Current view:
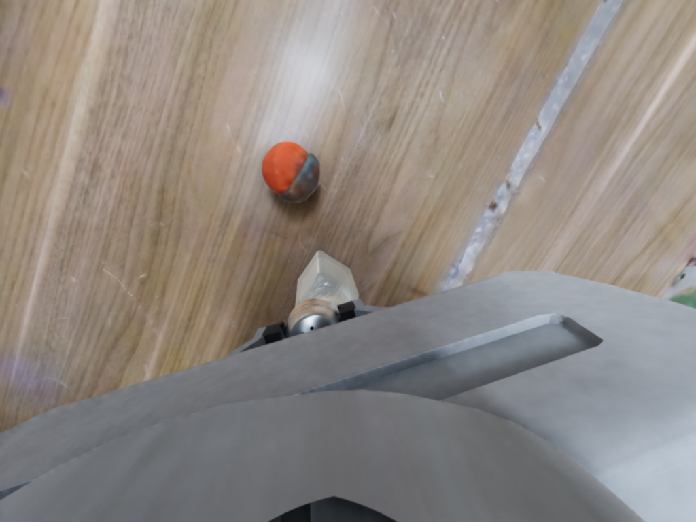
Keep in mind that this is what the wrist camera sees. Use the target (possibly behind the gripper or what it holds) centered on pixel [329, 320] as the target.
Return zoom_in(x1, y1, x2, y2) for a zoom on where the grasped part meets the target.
zoom_in(240, 240, 390, 390)
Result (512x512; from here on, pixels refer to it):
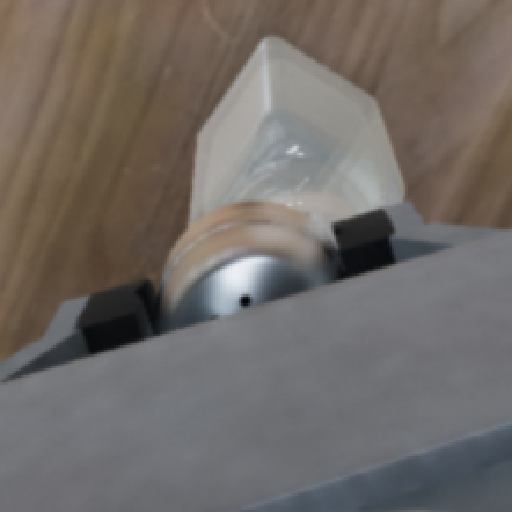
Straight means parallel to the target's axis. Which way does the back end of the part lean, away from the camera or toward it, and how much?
Toward the camera, 7 degrees.
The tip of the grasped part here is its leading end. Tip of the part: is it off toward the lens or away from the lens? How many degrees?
Away from the lens, 7°
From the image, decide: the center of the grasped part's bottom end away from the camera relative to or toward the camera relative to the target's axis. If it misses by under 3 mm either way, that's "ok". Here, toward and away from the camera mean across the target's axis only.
ok
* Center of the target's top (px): [305, 274]
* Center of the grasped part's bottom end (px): [254, 289]
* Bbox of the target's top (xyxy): [223, 199, 384, 345]
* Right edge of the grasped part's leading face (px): [345, 281]
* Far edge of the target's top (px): [308, 346]
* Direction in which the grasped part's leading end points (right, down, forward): [-0.14, -0.12, 0.98]
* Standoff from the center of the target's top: 5 mm
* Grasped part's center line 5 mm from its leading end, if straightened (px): [254, 303]
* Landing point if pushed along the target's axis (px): [254, 275]
